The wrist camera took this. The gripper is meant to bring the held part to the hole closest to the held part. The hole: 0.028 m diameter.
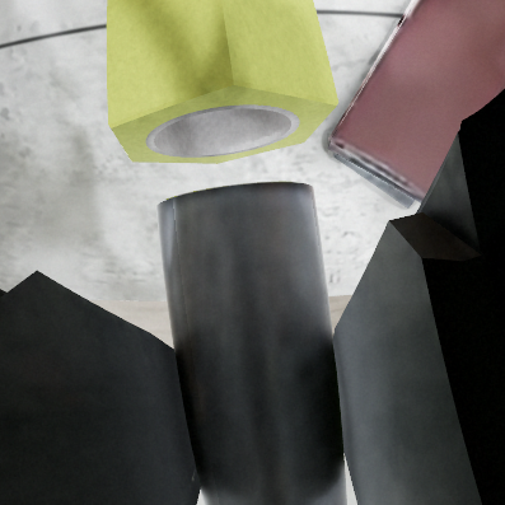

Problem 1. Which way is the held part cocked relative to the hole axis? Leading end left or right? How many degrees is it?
Right, 1°
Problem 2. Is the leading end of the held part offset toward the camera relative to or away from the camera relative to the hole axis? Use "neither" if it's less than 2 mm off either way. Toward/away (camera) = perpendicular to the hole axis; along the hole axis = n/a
Toward
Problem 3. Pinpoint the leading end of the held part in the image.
(234, 197)
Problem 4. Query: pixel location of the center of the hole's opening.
(223, 135)
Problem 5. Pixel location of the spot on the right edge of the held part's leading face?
(312, 188)
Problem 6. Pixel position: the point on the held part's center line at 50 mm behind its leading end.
(271, 474)
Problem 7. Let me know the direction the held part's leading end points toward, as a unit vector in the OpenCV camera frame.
[-0.13, -0.98, 0.13]
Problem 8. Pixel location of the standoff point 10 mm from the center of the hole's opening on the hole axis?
(229, 183)
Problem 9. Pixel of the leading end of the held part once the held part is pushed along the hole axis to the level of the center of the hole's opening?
(223, 113)
